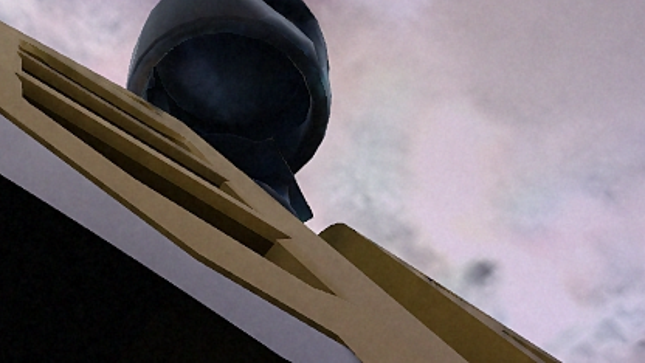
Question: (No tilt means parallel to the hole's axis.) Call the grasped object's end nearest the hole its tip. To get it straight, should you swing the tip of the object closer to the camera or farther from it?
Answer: closer
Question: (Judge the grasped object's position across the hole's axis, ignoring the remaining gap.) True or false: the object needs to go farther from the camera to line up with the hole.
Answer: False
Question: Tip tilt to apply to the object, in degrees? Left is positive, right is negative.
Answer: -2°
